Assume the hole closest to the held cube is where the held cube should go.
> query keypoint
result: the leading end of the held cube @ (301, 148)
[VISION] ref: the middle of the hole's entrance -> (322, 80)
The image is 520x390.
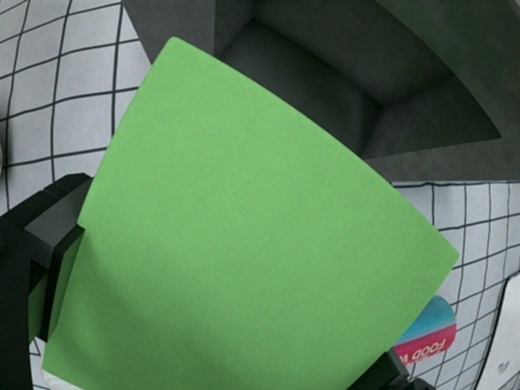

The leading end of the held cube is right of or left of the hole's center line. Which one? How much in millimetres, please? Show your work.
Leading end at (301, 148), hole at (322, 80)
Gap along the axis ≈ 21.5 mm
Pushed straight in, it lands at (335, 88)
Its miss has a component of 15.9 px right
Scale that way ≈ 3.45 px/mm
Offset = 15.9 / 3.45 = 4.6 mm
Answer: Right, 4.6 mm

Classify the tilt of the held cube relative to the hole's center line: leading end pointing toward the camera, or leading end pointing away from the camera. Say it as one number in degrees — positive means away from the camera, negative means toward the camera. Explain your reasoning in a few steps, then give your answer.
If it were straight, the held cube would be seen about 73° from end-on
It's seen about 84° from end-on
Its rear end leans 84 - 73 = 11° away from the camera, so its leading end points toward the camera
Answer: -11

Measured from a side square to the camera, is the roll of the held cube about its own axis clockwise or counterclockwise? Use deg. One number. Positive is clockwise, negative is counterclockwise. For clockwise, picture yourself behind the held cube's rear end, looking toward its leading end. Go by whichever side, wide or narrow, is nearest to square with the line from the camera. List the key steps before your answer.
Across its leading end, its midline runs from (187, 77) to (383, 209)
Square to the camera, that would run from (195, 87) to (401, 218)
So it's rolled about 20° clockwise
Answer: 20

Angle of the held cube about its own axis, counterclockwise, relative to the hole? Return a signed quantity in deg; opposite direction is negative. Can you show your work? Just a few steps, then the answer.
Across its leading end, its midline runs from (187, 77) to (383, 209)
Matched to the hole, that would run from (189, 80) to (391, 213)
So it's rolled about 8° clockwise
Answer: -8

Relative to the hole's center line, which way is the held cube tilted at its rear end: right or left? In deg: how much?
Left, 1°
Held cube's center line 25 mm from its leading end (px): (252, 225)
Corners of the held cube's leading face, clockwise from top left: (171, 32), (462, 255), (336, 184), (193, 92)
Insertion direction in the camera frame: [0.52, -0.86, 0.00]
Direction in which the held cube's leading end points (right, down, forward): [0.52, -0.83, -0.19]
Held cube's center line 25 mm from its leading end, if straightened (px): (254, 228)
